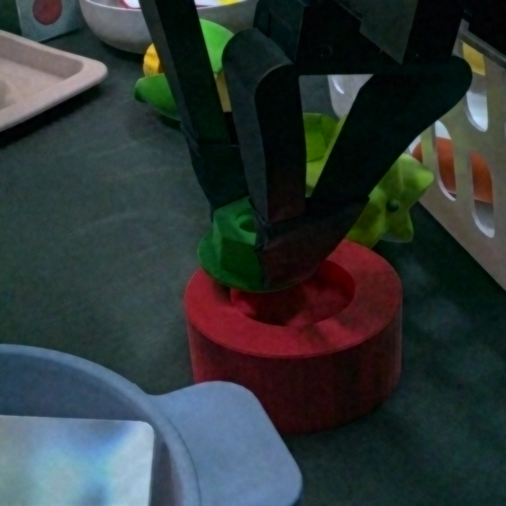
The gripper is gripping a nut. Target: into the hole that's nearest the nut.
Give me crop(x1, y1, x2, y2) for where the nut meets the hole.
crop(100, 130, 410, 440)
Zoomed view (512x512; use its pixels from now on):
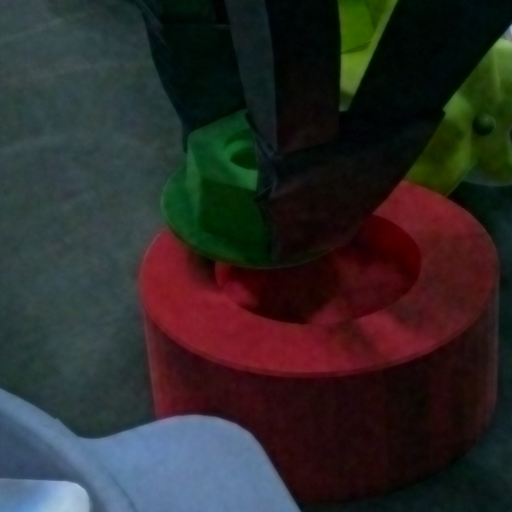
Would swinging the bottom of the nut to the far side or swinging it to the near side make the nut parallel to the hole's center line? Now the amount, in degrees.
near side, 5 degrees
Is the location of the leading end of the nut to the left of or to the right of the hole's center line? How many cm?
left, 0.99 cm
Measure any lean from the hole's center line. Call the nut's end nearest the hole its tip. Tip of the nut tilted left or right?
Left
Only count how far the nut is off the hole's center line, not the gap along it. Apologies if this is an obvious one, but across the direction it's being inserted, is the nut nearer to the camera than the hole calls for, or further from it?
further
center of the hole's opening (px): (317, 262)
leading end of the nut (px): (257, 210)
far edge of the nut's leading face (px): (256, 155)
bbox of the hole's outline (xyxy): [215, 207, 421, 324]
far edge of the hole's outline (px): (312, 207)
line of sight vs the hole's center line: 56 degrees
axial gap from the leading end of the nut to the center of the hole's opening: 0.46 cm
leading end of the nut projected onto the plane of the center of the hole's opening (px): (259, 232)
